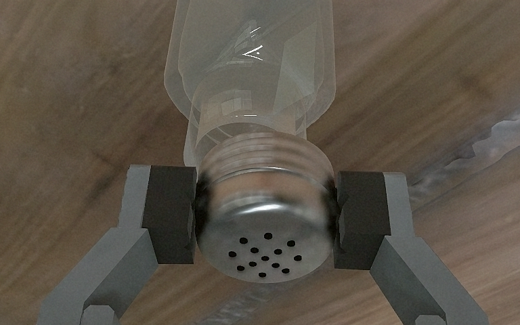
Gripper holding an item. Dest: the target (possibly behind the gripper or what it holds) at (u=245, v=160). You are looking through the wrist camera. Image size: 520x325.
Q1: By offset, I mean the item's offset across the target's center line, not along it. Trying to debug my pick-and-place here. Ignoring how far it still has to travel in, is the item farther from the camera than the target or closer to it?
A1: Farther
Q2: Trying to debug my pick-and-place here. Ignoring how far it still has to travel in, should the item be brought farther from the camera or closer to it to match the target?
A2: Closer
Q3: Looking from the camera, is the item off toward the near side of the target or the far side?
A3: Far side
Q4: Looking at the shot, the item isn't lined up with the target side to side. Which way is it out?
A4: Right
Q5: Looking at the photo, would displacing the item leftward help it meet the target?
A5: Yes
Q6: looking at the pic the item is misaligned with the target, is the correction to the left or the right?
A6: to the left
